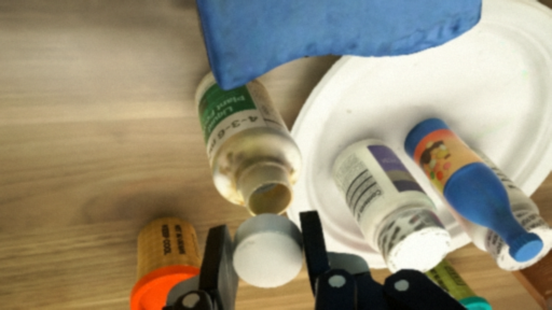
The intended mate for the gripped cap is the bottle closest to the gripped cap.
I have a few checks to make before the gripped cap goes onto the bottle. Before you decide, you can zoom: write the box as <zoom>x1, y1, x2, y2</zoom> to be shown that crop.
<zoom>160, 160, 300, 300</zoom>
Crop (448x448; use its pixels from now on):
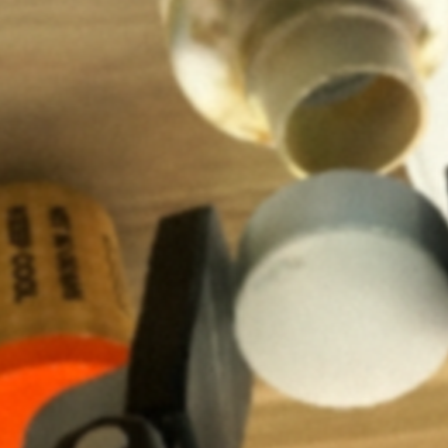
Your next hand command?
Tilt the gripped cap's tail end 11° to the right and 13° away from the viewer, pivoting on its leading end. Shift the gripped cap 7 mm to the right. Then push it straight on.
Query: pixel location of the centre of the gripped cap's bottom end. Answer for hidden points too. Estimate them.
[346, 262]
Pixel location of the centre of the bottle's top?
[353, 128]
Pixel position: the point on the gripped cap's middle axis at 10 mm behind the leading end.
[347, 314]
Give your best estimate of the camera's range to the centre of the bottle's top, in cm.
20.6 cm
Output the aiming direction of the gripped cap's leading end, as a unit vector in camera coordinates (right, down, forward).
[-0.02, -0.45, 0.90]
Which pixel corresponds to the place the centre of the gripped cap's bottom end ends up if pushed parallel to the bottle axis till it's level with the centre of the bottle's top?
[306, 145]
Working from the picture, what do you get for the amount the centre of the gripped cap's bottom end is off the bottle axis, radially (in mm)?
7 mm
